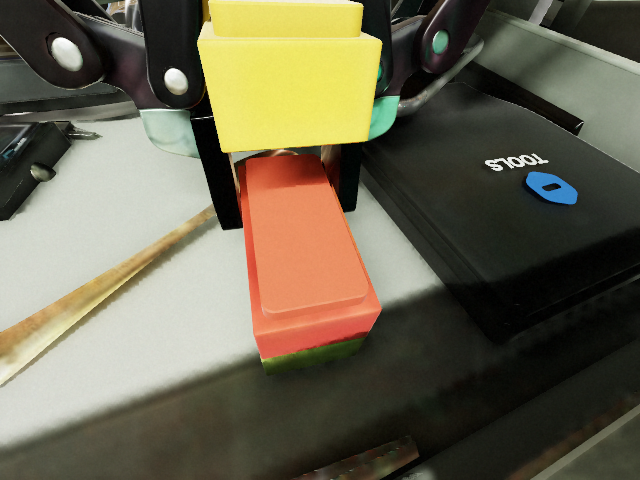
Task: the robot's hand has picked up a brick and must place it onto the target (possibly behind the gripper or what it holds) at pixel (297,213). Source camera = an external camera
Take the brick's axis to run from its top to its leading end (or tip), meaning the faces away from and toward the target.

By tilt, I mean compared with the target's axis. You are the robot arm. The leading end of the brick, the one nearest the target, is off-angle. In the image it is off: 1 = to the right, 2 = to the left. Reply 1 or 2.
1

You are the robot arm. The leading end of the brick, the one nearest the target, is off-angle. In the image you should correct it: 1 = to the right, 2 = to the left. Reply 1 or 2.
2

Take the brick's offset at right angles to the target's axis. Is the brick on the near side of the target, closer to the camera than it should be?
No

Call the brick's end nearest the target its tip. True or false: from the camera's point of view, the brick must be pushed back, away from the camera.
False

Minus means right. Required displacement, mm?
-5.0 mm

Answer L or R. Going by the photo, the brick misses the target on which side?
L

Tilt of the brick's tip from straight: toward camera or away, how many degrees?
Toward, 8°

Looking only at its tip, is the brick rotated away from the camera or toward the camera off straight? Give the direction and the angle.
Toward the camera, 8°
